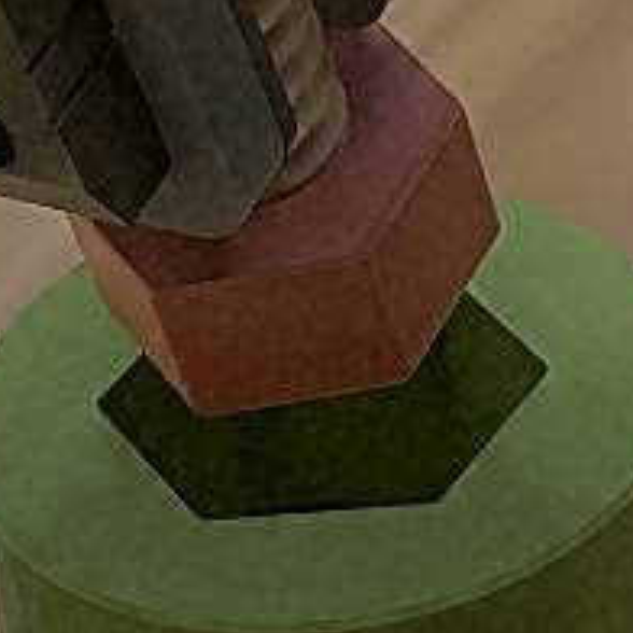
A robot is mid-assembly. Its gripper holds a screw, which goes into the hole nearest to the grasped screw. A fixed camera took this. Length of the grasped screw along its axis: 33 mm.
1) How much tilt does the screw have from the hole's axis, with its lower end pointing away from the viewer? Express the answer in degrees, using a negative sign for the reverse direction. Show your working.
If it were straight, the screw would be seen about 54° from end-on
It's seen about 45° from end-on
Its top leans 54 - 45 = 9° toward the viewer, so its lower end points away from the viewer
Answer: 9
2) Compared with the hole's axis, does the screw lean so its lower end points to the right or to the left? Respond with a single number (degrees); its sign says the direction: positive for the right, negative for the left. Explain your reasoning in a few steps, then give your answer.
Lower end at [302, 270]
10 mm back along its center line: [263, 162]
If it were straight, that would be at [283, 140]
The difference has a component of 23.2 px to the left
At about 16.23 px/mm, that's 23.2 / 16.23 = 1.4 mm
Its top leans asin(1.4 / 10) = 8° that way, so its lower end points to the right
Answer: 8
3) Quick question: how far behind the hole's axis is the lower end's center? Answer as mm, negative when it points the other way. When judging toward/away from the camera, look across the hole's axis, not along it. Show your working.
Lower end at [302, 270], hole at [321, 386]
Gap along the axis ≈ 6.2 mm
Pushed straight in, it lands at [314, 348]
Its miss has a component of 38.0 px away from the viewer
Scale that way ≈ 9.52 px/mm
Offset = 38.0 / 9.52 = 4.0 mm
Answer: 4.0
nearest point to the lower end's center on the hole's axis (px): [310, 307]
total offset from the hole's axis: 4.0 mm
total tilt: 13 degrees
